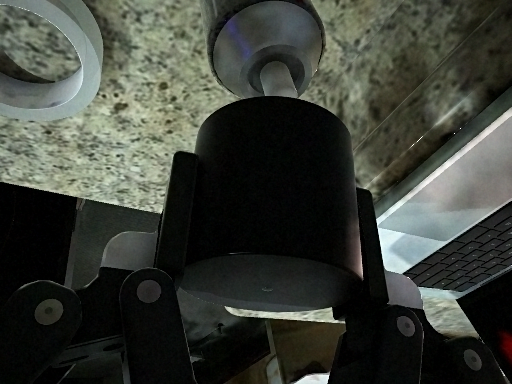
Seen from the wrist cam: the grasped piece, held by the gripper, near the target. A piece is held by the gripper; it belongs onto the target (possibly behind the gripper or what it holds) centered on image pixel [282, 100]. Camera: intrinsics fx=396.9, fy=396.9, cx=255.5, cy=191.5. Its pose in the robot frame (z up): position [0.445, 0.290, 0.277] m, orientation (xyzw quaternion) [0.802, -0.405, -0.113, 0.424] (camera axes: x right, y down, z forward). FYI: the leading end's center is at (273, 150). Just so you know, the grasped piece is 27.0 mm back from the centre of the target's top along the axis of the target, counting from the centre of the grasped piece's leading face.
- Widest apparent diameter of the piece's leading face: 156 px
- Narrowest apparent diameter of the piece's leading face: 94 px
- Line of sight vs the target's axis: 40°
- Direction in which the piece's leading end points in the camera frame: [0.06, -0.86, 0.51]
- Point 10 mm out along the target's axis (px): (288, 117)
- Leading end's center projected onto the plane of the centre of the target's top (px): (259, 99)

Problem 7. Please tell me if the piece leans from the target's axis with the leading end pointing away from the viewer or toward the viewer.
Toward

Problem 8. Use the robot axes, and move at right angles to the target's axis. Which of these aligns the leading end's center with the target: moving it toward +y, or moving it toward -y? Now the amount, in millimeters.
-y, 7.6 mm

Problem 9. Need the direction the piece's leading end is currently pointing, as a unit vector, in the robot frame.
[0.25, -0.08, -0.97]

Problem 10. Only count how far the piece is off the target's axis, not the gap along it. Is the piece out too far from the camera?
No

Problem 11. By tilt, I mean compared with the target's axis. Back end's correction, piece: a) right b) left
a

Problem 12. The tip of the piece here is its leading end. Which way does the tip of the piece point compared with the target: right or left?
Right

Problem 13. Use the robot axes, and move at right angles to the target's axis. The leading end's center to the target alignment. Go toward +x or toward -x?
+x

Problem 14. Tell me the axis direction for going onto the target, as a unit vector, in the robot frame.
[0.00, 0.00, -1.00]
